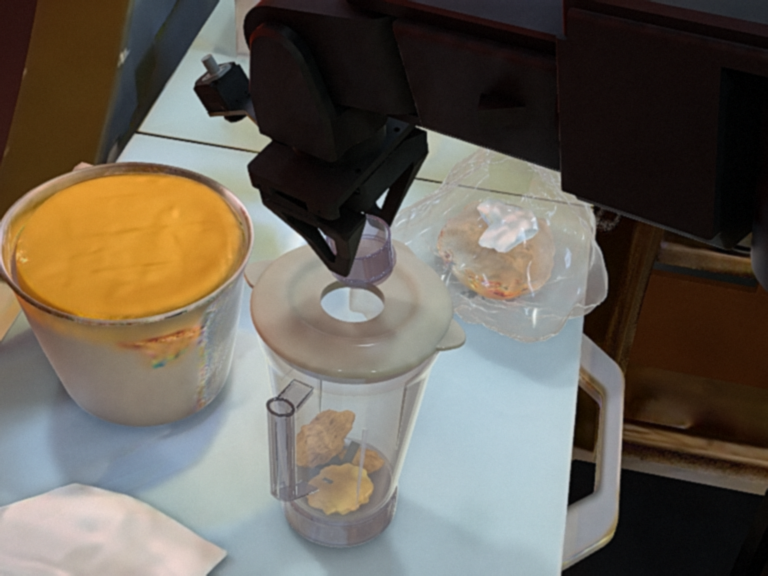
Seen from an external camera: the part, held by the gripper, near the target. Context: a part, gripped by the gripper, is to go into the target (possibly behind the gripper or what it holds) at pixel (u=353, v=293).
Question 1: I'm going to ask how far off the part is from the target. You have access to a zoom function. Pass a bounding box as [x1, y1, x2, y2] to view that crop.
[190, 130, 460, 400]
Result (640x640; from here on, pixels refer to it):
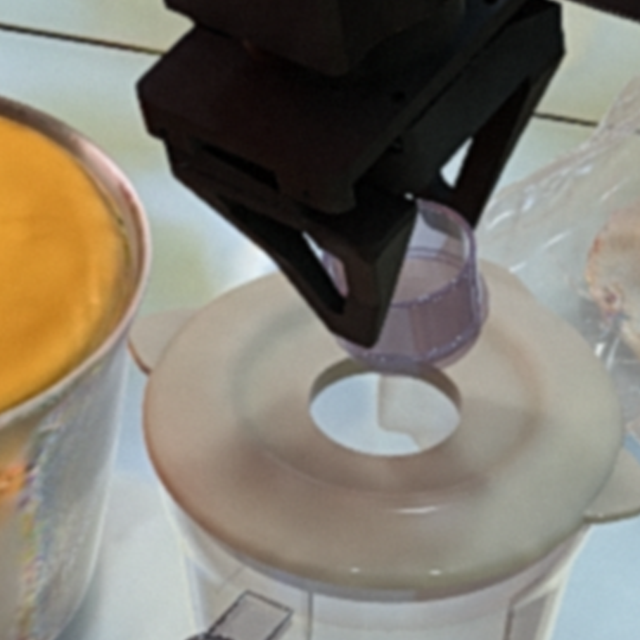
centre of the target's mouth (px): (387, 386)
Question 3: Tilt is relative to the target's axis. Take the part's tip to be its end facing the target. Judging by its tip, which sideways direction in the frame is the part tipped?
Right
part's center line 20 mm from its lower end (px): (402, 275)
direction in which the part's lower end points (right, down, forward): [0.11, 0.69, 0.71]
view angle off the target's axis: 49°
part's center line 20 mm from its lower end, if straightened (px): (415, 271)
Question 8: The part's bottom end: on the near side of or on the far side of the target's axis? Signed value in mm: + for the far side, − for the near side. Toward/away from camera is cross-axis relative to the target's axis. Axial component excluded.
+1
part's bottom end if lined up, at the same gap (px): (391, 328)
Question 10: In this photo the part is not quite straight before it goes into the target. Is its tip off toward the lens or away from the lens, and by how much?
Away from the lens, 5°
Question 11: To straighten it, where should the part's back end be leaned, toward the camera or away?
It should be leaned away from the camera.
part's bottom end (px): (411, 326)
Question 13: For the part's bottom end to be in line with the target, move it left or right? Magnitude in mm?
left, 6 mm
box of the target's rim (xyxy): [227, 286, 545, 495]
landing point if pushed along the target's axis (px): (407, 384)
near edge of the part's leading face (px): (409, 378)
